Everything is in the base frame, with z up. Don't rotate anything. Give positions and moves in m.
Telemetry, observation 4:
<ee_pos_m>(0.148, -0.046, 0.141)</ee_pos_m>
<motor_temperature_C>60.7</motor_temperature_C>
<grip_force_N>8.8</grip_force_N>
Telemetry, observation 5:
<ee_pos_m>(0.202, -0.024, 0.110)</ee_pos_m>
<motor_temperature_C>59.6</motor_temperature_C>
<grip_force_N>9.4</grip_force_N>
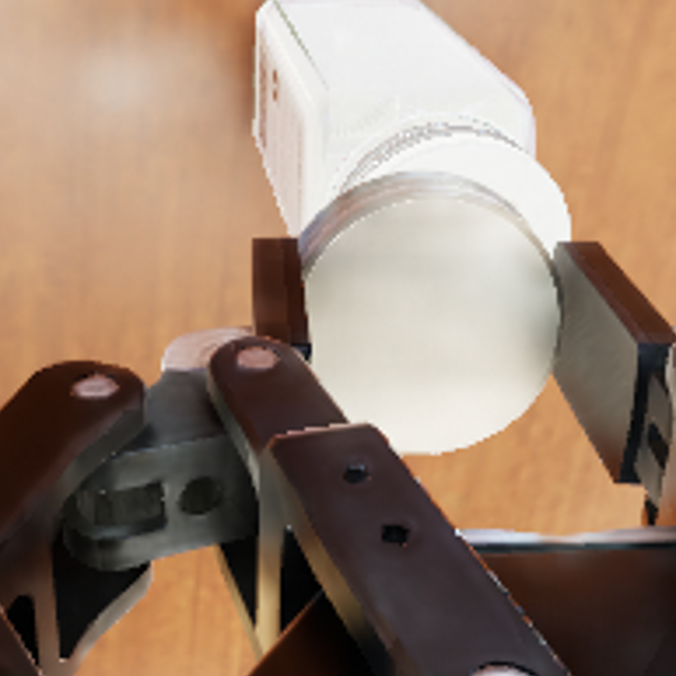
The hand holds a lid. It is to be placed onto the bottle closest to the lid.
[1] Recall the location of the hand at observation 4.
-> (0.148, -0.046, 0.141)

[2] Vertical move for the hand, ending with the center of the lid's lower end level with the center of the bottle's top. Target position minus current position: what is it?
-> (0.000, 0.000, -0.005)
